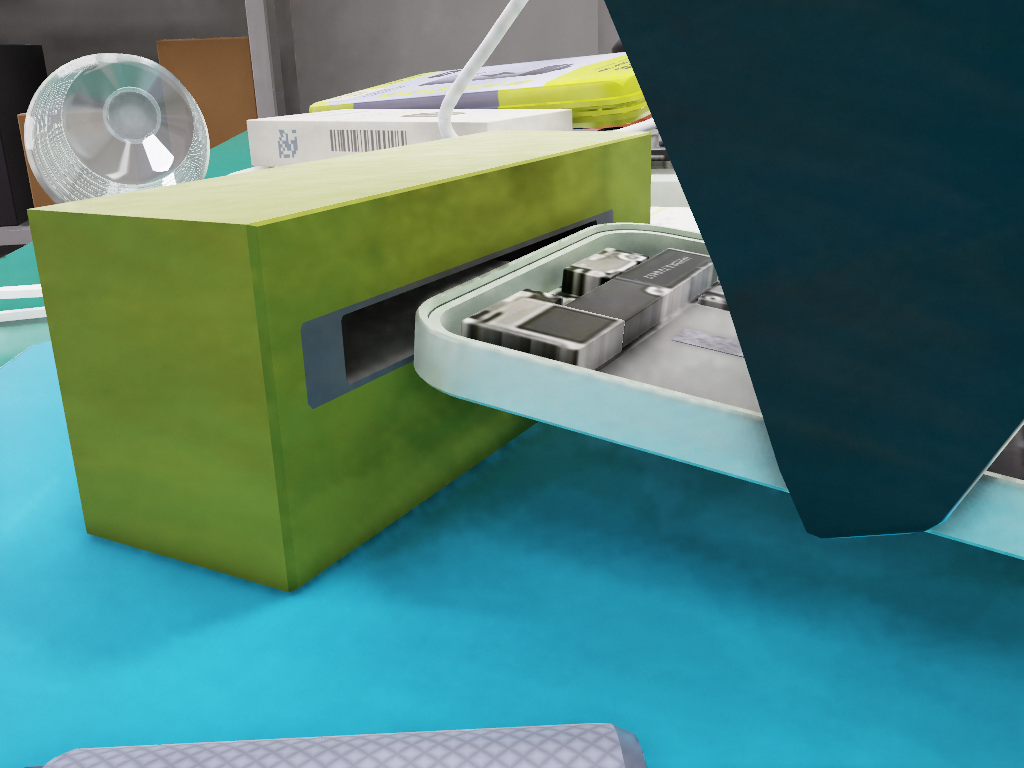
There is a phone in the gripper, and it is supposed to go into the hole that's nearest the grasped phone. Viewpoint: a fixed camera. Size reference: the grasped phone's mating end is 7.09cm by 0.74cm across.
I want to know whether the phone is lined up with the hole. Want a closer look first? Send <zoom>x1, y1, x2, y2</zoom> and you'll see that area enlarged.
<zoom>240, 110, 870, 740</zoom>
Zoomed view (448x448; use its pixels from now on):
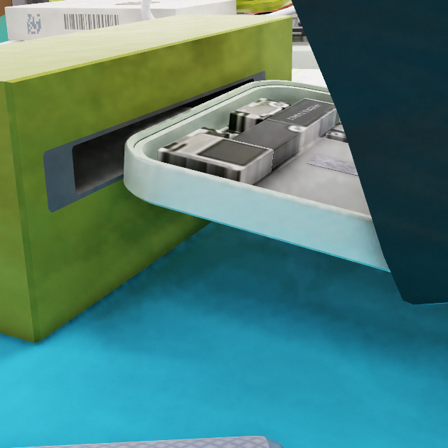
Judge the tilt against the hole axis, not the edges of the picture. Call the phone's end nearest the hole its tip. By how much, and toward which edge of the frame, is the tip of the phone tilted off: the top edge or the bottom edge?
7° toward the top edge
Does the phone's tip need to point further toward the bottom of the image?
Yes
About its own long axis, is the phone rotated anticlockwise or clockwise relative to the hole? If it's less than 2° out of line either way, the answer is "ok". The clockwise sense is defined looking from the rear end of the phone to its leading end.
ok
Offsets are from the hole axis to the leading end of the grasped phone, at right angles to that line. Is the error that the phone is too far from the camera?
Yes
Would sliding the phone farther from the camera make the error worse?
Yes
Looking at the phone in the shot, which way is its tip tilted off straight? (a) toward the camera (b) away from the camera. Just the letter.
a
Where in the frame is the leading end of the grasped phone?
(196, 121)
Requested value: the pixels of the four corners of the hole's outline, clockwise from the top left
(71, 146), (253, 77), (254, 112), (76, 196)
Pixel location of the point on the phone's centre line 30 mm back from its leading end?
(333, 152)
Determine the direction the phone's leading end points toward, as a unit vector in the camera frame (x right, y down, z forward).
[-0.88, -0.24, 0.42]
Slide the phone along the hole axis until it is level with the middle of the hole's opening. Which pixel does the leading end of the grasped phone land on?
(187, 120)
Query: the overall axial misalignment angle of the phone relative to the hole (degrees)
7°
